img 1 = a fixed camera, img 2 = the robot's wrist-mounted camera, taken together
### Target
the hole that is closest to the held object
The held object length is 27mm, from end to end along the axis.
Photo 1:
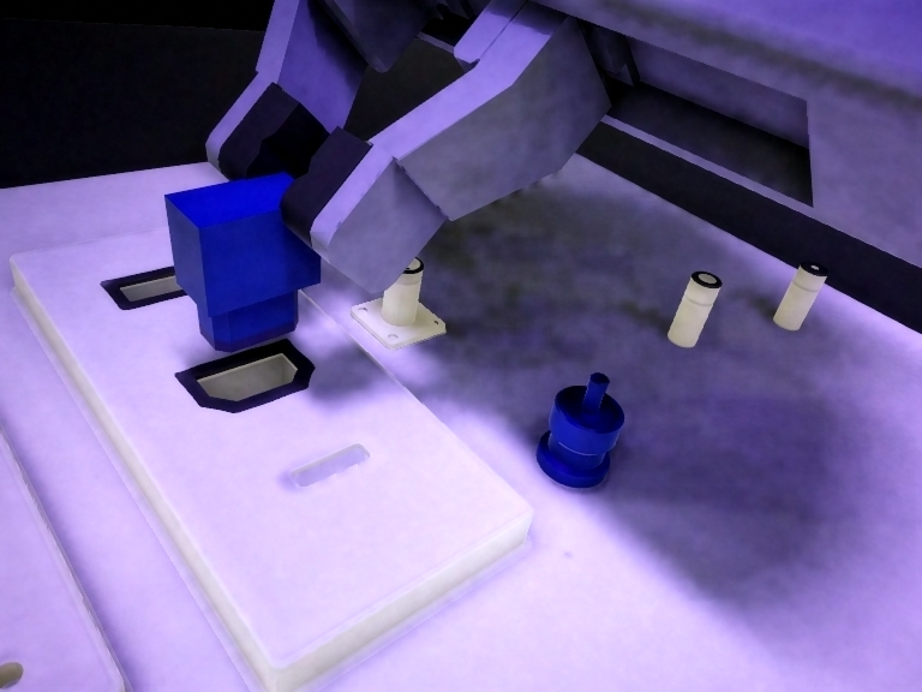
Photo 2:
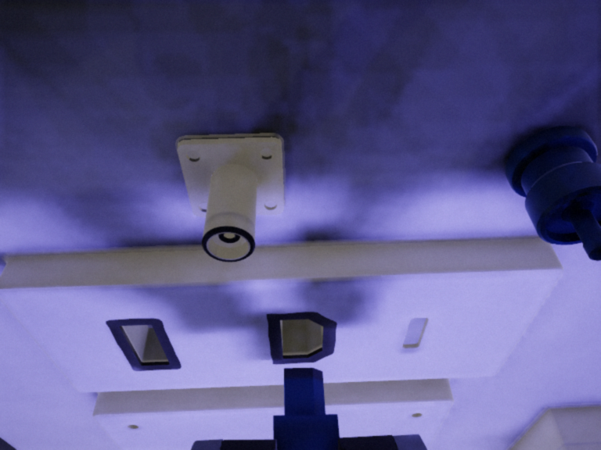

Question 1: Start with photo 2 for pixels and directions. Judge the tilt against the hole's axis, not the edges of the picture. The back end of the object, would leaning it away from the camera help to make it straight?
No

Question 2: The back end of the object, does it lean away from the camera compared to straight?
Yes
